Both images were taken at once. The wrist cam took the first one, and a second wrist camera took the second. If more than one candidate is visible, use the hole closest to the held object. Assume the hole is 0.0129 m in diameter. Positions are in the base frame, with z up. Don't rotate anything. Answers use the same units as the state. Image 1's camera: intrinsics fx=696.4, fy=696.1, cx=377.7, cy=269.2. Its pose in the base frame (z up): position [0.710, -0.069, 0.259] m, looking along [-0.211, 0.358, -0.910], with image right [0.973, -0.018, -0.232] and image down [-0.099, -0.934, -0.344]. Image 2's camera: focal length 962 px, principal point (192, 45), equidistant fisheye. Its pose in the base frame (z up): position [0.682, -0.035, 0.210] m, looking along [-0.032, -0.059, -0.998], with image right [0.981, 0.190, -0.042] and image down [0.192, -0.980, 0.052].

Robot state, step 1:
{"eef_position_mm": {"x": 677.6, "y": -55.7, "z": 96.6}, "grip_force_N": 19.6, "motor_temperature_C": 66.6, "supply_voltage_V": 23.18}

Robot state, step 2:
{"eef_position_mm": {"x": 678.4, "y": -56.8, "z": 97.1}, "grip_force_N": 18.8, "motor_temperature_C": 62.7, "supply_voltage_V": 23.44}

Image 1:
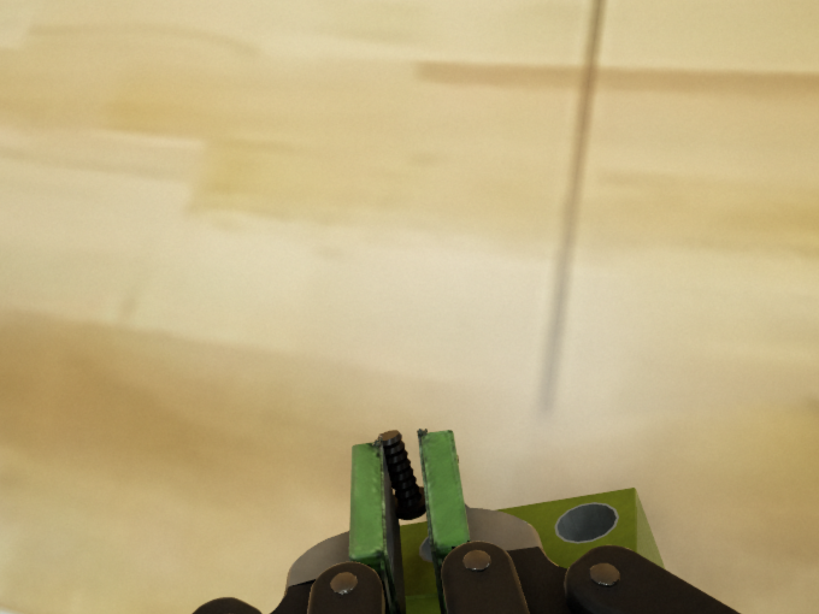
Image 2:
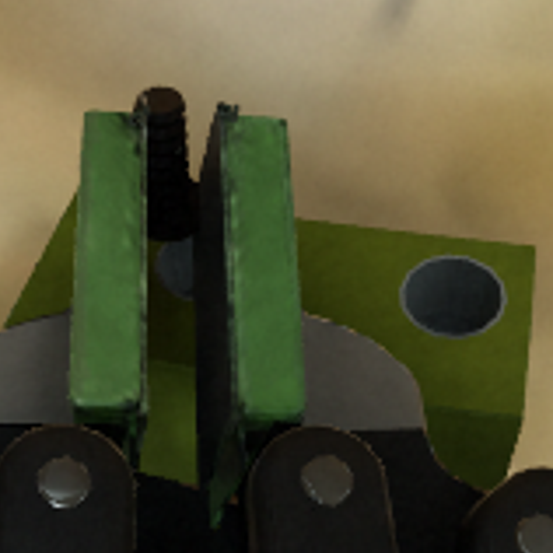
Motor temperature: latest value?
62.7 C
